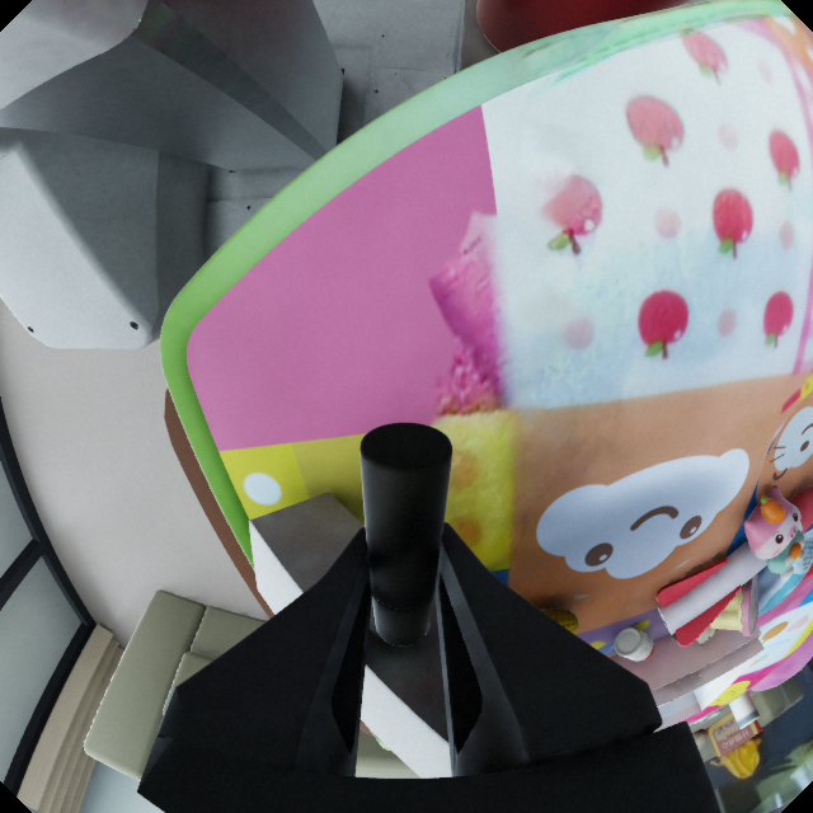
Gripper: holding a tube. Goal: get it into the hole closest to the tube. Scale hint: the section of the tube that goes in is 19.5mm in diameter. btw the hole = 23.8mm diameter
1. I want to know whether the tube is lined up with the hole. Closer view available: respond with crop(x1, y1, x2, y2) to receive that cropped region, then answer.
crop(300, 460, 560, 720)
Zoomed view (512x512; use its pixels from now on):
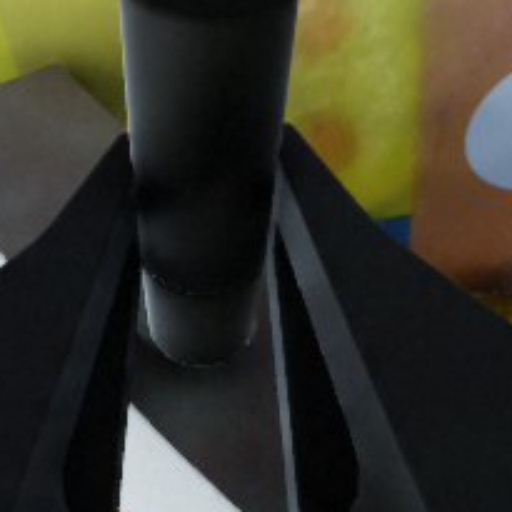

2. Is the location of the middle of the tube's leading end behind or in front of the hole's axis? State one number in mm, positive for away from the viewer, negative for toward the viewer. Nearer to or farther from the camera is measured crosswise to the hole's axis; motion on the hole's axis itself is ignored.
-4.8

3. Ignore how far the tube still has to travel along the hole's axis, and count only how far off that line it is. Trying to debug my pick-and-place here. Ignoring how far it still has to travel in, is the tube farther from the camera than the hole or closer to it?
Closer

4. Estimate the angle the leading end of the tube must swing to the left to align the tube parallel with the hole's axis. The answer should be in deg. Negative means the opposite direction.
+9

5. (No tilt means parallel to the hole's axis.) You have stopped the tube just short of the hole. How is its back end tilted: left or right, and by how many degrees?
Left, 9°

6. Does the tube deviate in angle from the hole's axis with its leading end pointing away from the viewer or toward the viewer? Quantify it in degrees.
away, 2 degrees

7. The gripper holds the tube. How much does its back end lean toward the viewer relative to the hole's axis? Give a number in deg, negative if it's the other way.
+2
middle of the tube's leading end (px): (200, 325)
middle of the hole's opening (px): (194, 308)
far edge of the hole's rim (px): (210, 261)
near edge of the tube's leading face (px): (187, 366)
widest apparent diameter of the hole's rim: 131 px
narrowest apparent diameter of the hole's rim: 104 px
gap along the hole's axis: 2.3 mm
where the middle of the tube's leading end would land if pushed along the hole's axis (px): (198, 331)
